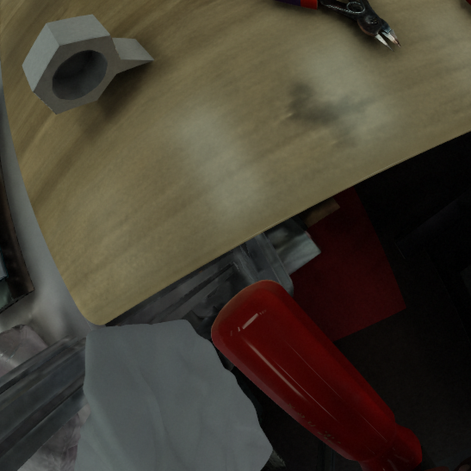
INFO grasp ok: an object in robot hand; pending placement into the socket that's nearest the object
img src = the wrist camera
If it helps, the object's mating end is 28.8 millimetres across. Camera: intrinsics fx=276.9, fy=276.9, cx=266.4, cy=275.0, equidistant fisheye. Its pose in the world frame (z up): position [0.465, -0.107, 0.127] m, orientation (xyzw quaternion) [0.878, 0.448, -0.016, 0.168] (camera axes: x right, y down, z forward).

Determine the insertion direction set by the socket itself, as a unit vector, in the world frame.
[-1.00, 0.00, 0.00]
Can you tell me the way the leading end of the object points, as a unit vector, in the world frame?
[-1.00, -0.09, 0.03]
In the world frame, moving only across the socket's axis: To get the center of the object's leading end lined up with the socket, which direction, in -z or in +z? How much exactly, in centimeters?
1.32 cm -z
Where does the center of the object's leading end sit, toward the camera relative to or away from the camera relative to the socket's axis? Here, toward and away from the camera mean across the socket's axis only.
Toward
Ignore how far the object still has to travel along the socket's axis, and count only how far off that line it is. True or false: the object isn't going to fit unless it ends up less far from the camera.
False
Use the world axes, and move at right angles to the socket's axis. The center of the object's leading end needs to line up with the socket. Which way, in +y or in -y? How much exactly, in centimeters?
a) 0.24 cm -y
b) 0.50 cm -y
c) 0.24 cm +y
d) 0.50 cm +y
b
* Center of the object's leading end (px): [232, 298]
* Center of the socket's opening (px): [80, 76]
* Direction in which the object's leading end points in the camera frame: [-0.67, -0.74, -0.12]
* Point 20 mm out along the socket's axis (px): [93, 97]
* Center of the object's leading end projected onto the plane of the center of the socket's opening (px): [66, 60]
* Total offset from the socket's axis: 1.41 cm
